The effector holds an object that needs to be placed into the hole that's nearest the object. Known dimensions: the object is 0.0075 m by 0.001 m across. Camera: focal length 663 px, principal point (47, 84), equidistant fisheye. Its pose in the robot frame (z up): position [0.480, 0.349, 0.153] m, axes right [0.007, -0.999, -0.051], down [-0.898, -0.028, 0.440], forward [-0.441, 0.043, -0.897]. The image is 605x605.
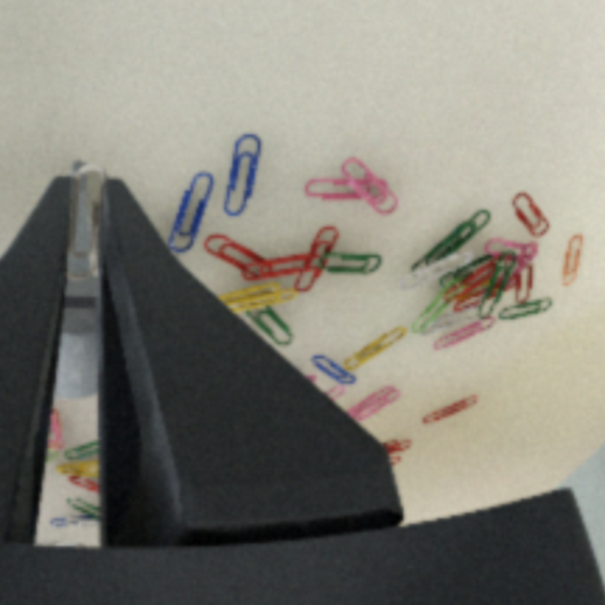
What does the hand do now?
Twist the object 15° clockwise, as seen from its back end. Then slide it straight in.
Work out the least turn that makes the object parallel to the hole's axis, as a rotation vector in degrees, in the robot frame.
[0, 0, 1]
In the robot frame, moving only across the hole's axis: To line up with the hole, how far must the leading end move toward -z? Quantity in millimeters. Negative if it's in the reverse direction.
0.8
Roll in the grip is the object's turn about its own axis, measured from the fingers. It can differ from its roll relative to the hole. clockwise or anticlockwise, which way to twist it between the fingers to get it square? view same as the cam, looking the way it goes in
clockwise
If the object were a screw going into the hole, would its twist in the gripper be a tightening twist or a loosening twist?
It would be a loosening twist of 15 degrees.
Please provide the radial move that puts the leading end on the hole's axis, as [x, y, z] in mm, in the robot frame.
[0.0, 0.2, -0.8]
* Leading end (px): (79, 278)
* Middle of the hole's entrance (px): (76, 302)
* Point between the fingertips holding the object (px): (86, 202)
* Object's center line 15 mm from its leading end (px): (84, 219)
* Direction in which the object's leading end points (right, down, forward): [-0.03, 0.89, 0.45]
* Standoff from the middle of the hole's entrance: 7.5 mm
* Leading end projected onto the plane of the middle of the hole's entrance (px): (77, 304)
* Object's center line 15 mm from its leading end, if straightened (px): (83, 219)
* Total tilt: 1°
